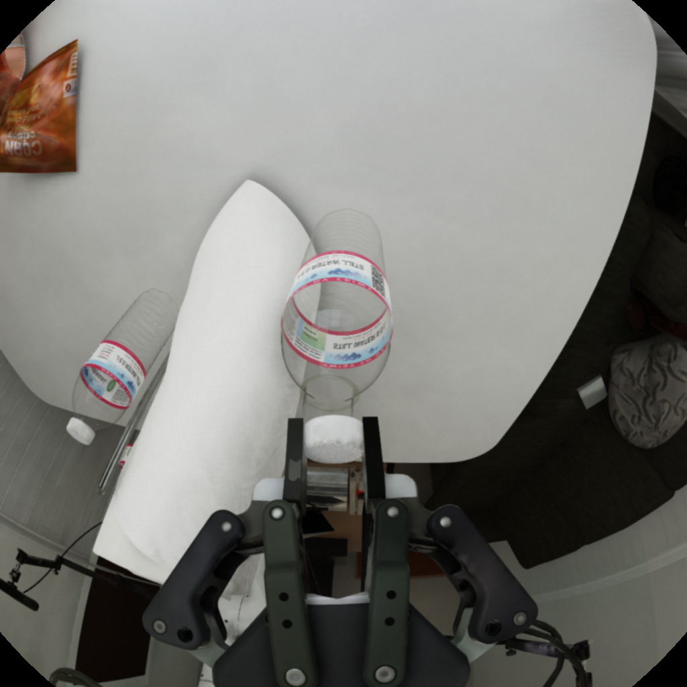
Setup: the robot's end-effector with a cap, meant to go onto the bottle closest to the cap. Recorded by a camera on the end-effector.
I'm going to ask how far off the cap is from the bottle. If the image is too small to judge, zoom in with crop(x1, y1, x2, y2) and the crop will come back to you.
crop(260, 360, 380, 480)
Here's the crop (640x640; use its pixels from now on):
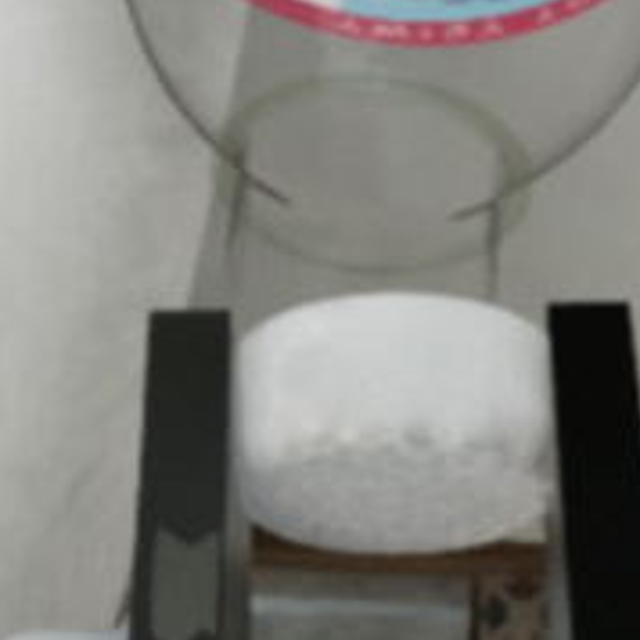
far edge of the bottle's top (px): (353, 353)

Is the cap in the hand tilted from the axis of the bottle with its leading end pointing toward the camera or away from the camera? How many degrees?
toward, 4.9°

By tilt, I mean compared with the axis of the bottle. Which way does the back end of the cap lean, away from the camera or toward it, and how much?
Away from the camera, 4.9 degrees.
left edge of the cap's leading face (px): (225, 368)

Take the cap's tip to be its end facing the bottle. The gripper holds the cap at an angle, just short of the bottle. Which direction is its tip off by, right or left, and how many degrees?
Left, 5.1 degrees

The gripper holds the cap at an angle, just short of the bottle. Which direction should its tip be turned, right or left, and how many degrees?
Right, 5.1 degrees

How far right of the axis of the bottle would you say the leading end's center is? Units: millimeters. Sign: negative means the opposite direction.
4

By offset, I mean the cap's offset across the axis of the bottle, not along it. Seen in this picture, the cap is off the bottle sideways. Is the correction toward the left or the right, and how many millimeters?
Toward the left, 4 mm
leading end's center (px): (395, 372)
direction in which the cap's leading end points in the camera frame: [-0.03, -0.74, 0.68]
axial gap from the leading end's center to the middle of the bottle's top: 4 mm
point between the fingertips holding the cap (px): (395, 374)
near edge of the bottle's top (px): (365, 198)
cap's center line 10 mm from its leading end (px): (397, 481)

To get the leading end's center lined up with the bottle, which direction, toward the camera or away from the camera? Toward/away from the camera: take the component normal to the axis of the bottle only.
toward

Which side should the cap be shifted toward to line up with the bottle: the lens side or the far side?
the lens side
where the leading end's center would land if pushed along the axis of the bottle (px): (399, 329)
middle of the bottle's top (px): (359, 281)
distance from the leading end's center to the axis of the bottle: 8 mm
